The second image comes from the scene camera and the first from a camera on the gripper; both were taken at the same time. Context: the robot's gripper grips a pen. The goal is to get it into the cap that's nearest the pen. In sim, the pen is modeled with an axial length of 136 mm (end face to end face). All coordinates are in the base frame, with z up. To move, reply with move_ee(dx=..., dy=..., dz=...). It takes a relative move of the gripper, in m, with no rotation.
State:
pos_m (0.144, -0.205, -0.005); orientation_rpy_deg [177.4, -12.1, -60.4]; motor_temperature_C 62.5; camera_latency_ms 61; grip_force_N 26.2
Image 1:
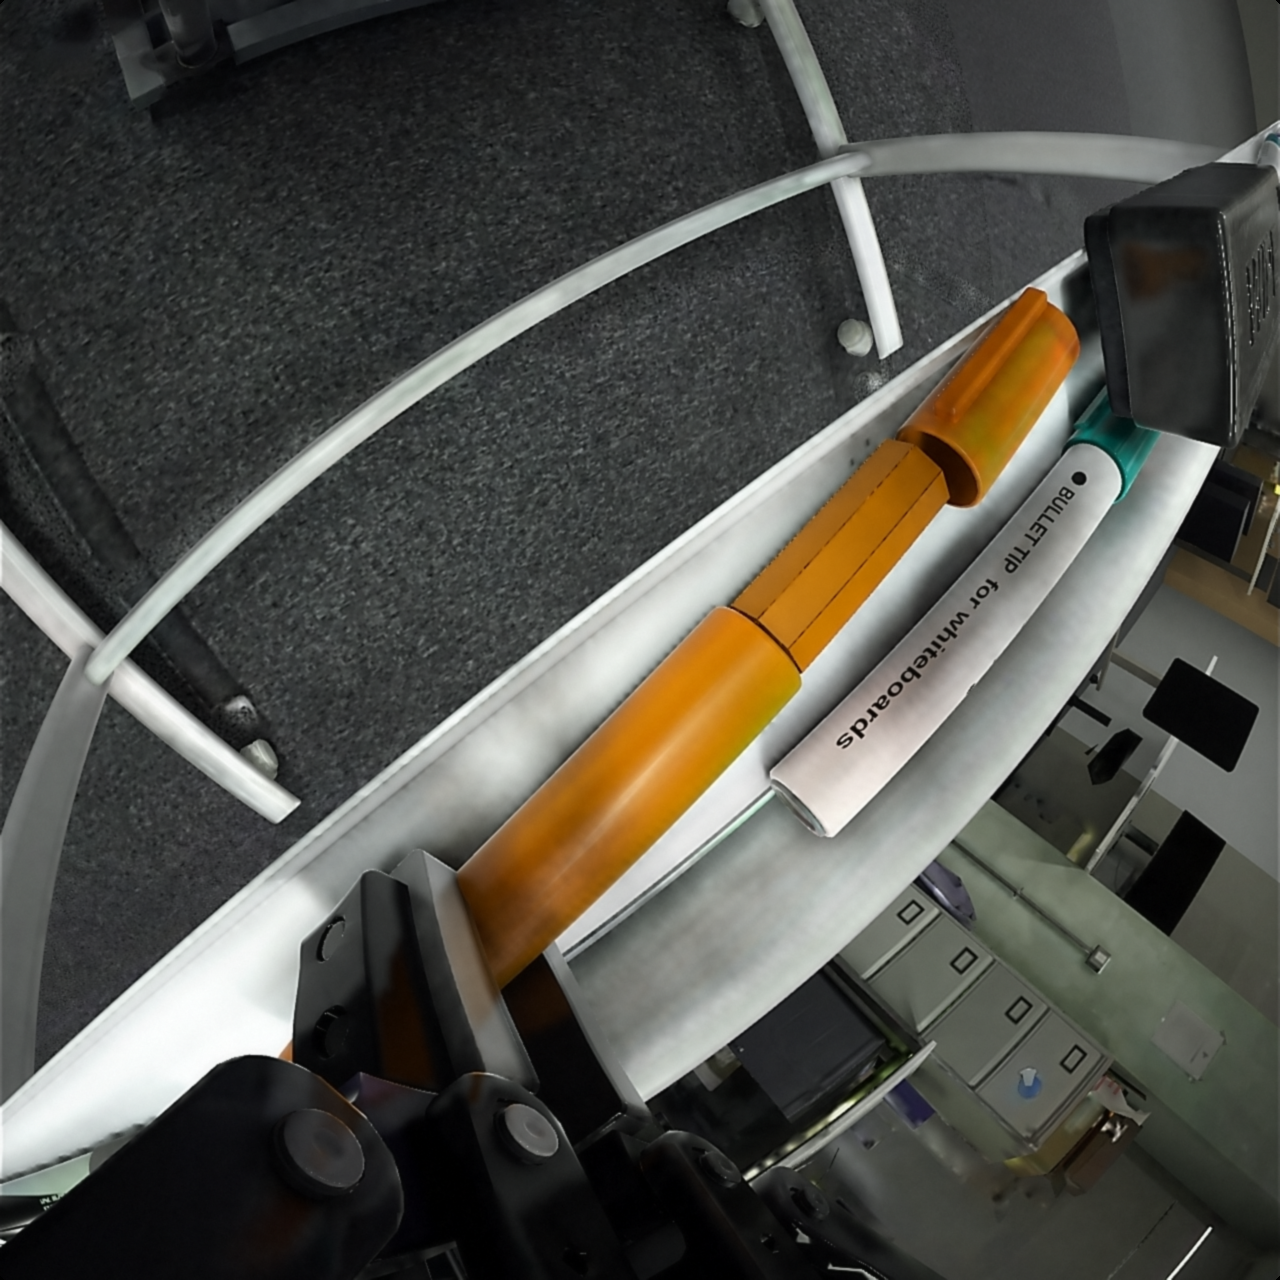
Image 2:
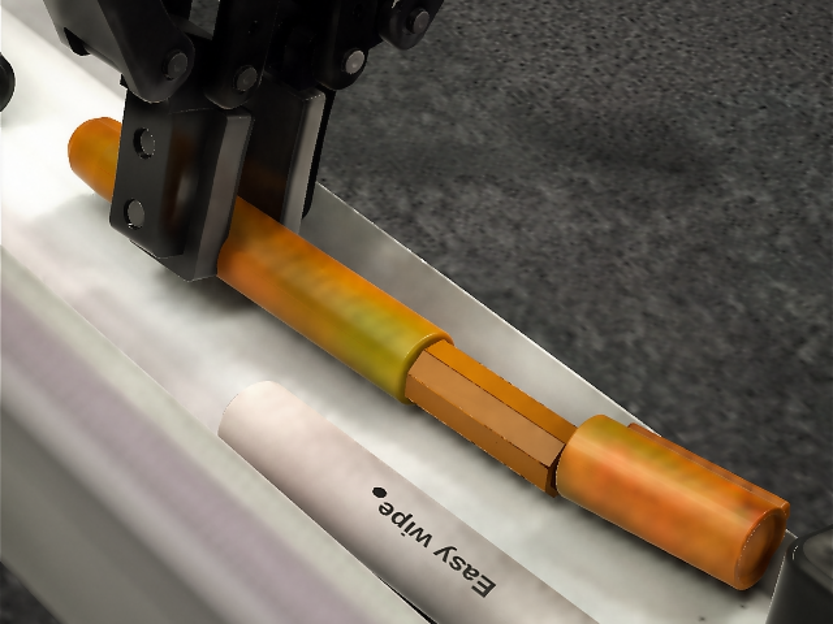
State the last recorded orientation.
[177.4, -12.1, -60.4]
